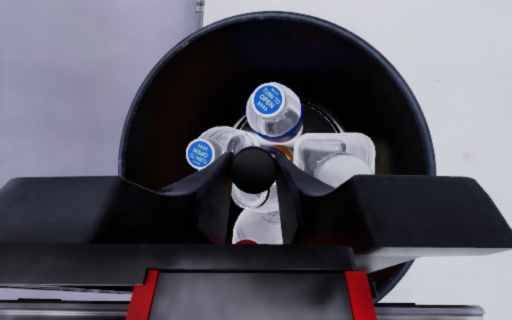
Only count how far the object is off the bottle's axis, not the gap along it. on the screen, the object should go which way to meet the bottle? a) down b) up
a
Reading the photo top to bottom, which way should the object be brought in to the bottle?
Toward the bottom
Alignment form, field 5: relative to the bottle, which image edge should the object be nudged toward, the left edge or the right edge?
Left edge
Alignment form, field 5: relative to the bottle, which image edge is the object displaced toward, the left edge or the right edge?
Right edge
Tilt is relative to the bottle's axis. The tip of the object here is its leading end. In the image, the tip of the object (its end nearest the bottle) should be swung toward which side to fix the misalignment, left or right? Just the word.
right
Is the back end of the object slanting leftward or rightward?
It slants rightward.
